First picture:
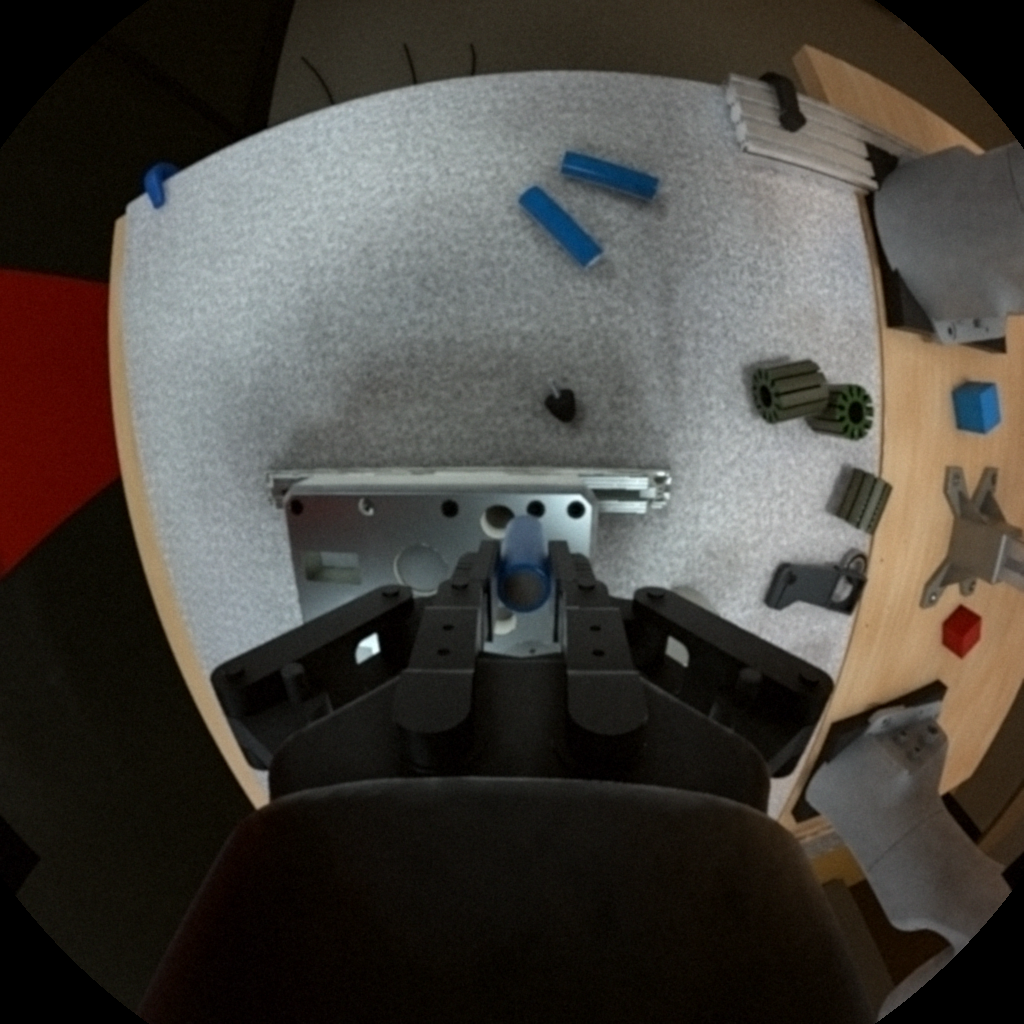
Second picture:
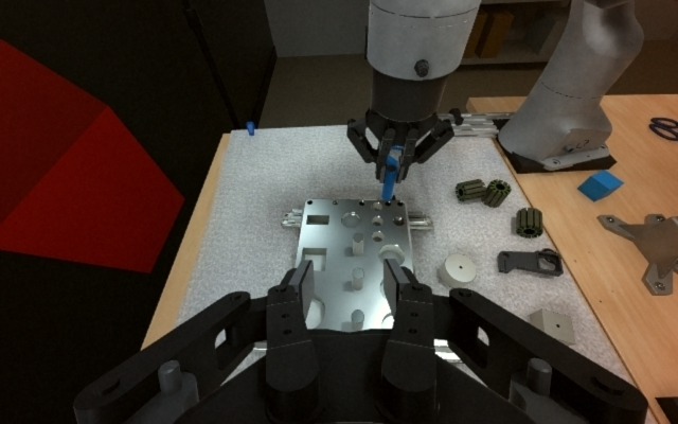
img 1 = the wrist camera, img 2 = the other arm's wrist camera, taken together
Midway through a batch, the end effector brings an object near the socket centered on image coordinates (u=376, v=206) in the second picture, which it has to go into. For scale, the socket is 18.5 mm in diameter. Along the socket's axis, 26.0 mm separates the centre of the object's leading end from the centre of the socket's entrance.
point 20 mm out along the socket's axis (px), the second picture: (377, 199)
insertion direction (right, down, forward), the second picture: [0.04, 0.58, 0.81]
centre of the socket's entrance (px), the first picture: (498, 522)
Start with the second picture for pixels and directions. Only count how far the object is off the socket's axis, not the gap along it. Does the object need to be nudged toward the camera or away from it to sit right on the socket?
Toward it
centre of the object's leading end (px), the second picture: (386, 196)
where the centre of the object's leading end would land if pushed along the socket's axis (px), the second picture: (384, 205)
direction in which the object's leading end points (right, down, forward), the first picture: [0.04, -0.24, 0.97]
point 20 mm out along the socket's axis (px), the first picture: (495, 533)
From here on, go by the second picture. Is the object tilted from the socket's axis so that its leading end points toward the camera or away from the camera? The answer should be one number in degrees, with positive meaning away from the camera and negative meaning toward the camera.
-0.8
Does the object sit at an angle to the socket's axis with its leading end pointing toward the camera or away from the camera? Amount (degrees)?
0.8° toward
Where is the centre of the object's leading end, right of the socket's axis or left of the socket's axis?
right
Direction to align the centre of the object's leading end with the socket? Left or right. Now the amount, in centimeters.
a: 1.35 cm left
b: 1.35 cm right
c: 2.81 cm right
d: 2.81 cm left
a
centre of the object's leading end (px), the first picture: (525, 533)
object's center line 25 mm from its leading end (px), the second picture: (388, 186)
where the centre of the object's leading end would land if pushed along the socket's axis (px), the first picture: (525, 517)
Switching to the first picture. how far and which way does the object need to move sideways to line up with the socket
13.7 mm left
